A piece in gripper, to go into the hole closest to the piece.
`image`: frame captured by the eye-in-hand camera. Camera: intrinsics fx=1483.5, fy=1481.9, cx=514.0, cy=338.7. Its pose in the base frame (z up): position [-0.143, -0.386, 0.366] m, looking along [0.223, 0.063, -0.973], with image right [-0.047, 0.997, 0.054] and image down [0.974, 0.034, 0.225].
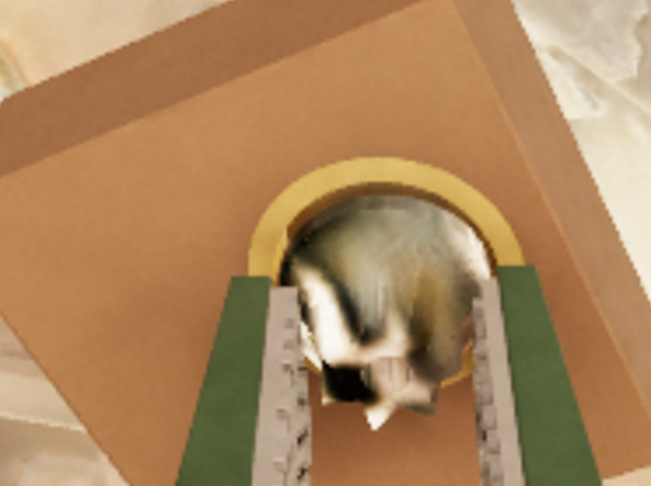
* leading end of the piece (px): (385, 284)
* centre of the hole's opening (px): (387, 281)
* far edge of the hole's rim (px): (370, 371)
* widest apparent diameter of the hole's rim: 227 px
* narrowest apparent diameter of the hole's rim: 190 px
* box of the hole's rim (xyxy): [274, 182, 499, 373]
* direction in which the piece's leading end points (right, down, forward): [-0.08, -0.62, 0.78]
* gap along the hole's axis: 3.2 mm
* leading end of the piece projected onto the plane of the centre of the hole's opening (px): (387, 270)
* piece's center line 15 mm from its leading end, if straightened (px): (372, 351)
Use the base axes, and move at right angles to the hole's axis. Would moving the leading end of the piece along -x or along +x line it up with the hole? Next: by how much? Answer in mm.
+x, 1.6 mm
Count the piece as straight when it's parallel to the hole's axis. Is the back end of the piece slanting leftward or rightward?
It slants rightward.
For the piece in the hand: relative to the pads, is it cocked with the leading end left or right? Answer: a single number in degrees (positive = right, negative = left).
0
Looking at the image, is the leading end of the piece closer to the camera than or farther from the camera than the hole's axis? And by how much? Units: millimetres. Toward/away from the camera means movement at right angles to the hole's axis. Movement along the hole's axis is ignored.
closer, 1.7 mm
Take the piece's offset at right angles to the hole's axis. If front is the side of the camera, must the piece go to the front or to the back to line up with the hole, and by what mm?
To the back, 1.7 mm.
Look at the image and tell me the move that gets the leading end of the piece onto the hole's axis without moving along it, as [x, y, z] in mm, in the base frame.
[1.6, 0.0, -0.6]
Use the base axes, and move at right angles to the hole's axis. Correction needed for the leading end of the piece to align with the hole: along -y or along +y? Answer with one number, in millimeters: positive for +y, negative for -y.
0.0
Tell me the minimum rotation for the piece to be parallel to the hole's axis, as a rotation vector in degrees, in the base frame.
[6, -4, -3]
